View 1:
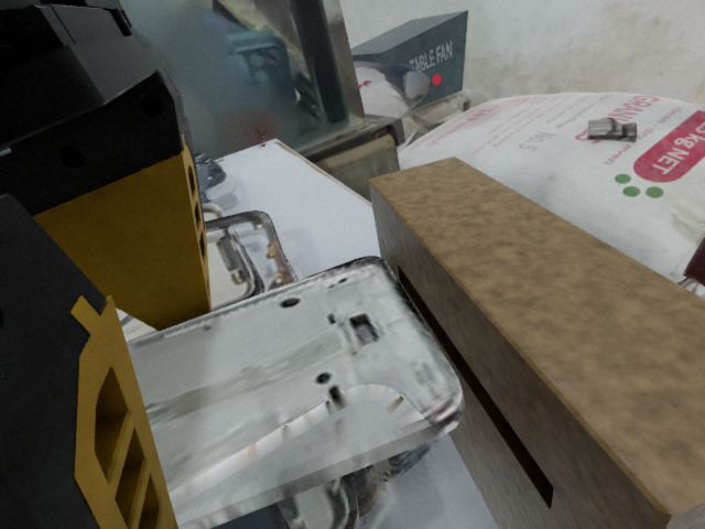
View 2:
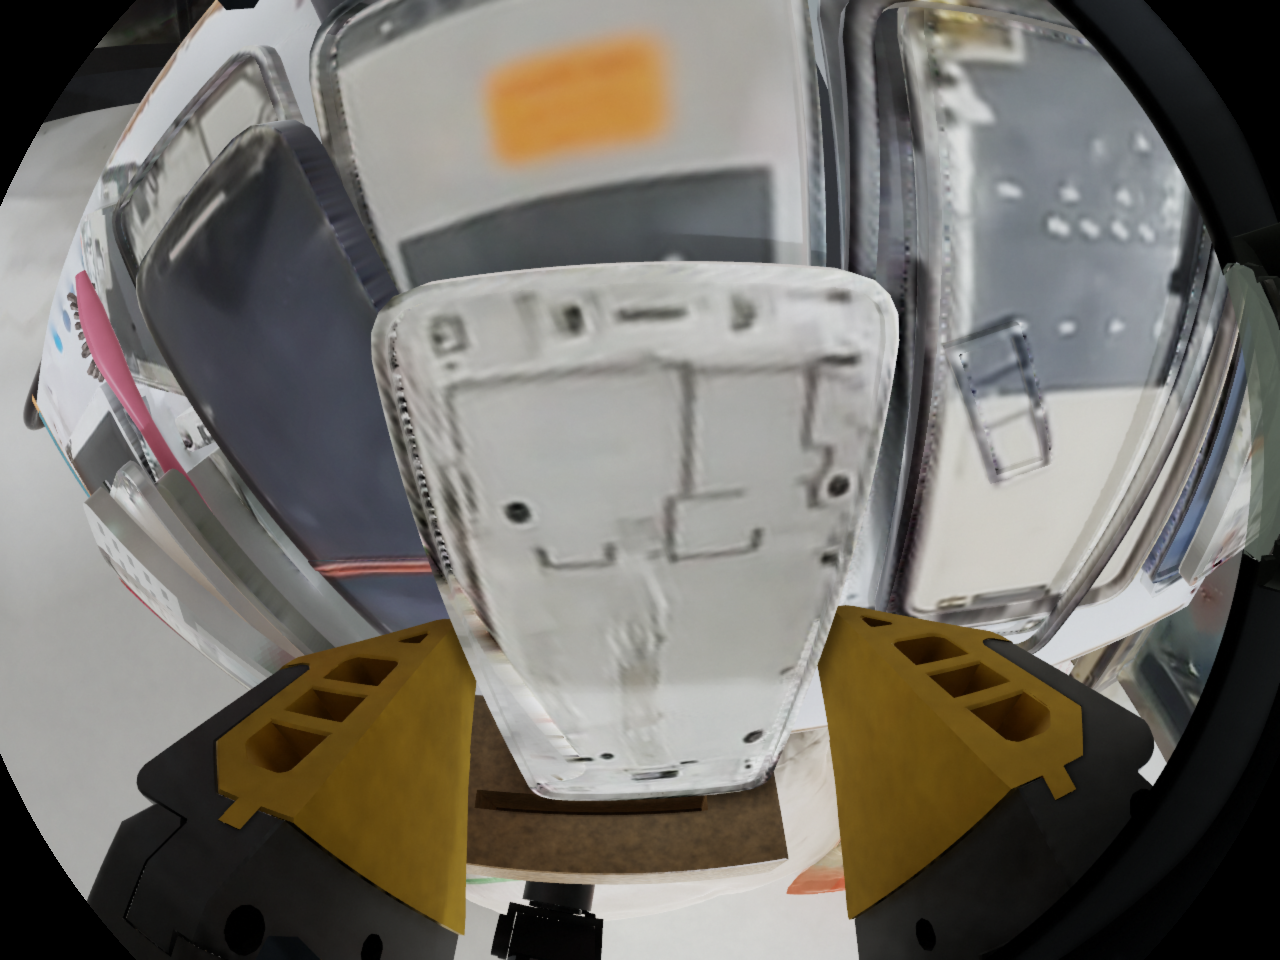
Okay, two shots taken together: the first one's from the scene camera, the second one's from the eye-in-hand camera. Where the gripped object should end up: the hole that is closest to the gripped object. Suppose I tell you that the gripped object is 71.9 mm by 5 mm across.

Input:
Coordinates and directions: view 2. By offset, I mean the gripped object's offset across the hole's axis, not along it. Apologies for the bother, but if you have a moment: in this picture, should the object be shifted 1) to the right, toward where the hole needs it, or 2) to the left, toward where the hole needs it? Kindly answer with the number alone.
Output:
2

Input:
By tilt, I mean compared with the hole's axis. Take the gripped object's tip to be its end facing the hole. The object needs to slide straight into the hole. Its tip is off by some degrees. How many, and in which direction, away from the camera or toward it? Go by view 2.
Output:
5 degrees, toward the camera.

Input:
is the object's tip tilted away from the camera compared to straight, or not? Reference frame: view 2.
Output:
no

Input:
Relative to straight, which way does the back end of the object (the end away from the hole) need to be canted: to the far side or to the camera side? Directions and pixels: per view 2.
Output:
Camera side

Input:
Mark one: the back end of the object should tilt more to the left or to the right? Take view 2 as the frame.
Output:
left
